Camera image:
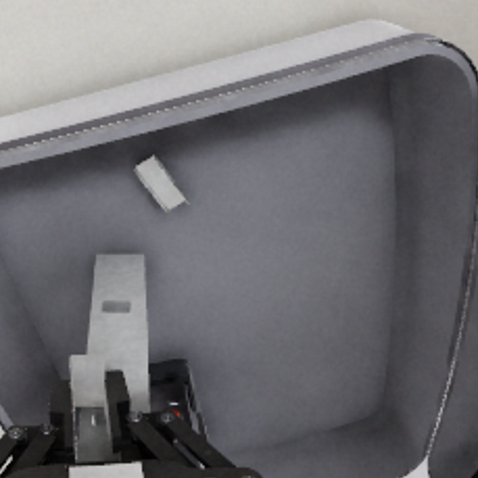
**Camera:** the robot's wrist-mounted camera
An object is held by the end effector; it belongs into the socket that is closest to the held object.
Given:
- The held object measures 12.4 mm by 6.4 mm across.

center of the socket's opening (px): (111, 416)
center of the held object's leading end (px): (89, 412)
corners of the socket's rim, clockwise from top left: (93, 408), (129, 409), (129, 425), (92, 424)
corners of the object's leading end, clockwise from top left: (74, 405), (105, 405), (105, 418), (73, 417)
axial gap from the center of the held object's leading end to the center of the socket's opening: 2 mm
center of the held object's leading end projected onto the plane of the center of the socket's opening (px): (89, 414)
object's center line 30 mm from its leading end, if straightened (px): (87, 364)

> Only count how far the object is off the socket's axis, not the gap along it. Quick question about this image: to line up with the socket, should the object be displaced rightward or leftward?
It should be displaced rightward.

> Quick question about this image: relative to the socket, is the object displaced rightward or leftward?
It's displaced leftward.

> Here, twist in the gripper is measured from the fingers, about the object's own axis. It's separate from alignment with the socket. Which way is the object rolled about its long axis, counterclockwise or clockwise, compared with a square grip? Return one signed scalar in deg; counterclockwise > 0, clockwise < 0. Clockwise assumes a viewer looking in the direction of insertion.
-5

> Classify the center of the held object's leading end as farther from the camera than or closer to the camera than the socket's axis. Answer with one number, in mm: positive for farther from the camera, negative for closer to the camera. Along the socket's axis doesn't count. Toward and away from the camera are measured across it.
2
